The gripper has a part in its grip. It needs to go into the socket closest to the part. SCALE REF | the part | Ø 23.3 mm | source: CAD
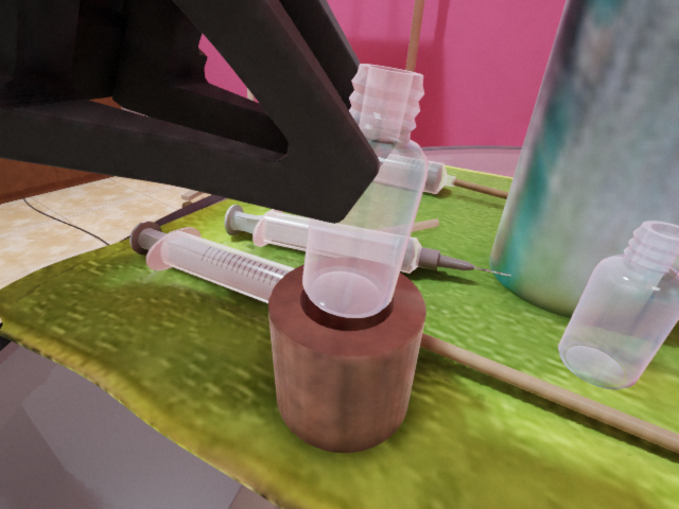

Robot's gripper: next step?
Tilt the part's rear end 7° left, pivoting on its bottom. Shift the part 0.7 mm to the near side. Then guide it straight in.
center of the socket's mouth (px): (347, 298)
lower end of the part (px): (346, 291)
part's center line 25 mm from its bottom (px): (364, 202)
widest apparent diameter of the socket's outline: 94 px
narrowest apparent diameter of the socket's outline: 59 px
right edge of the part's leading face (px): (389, 297)
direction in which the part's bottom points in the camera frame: [-0.15, 0.84, 0.52]
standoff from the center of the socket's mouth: 1.6 mm
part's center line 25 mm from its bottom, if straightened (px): (350, 201)
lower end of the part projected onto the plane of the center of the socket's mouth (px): (346, 296)
